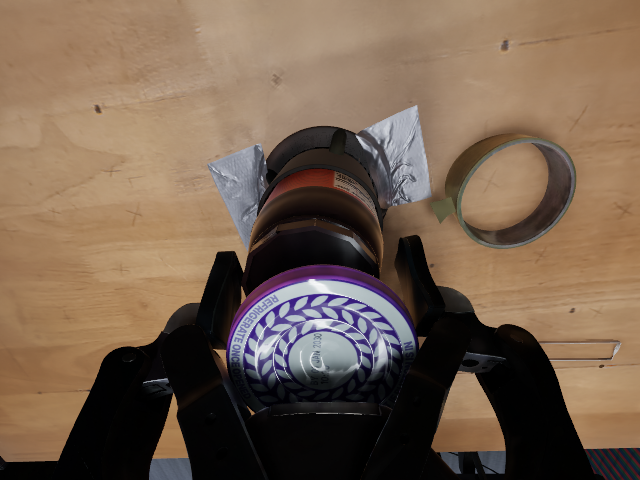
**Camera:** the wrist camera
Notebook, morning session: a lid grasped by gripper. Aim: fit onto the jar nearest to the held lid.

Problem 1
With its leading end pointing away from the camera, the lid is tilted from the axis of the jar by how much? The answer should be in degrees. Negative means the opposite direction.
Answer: 8
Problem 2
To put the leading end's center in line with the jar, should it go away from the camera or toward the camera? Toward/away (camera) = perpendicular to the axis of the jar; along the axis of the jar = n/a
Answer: Toward
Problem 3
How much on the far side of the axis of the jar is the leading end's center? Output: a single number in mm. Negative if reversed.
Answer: 5.8
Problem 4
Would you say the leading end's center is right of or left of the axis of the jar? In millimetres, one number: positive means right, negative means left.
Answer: 7.1
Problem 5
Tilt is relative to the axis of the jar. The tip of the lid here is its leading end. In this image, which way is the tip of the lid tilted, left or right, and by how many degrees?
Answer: Left, 3 degrees
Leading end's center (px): (322, 349)
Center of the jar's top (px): (310, 289)
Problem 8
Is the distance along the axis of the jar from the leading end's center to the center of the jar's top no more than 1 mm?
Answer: No
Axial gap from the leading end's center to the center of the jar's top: 27.5 mm
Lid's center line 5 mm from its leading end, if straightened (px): (322, 360)
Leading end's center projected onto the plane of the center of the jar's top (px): (325, 301)
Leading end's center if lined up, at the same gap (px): (304, 335)
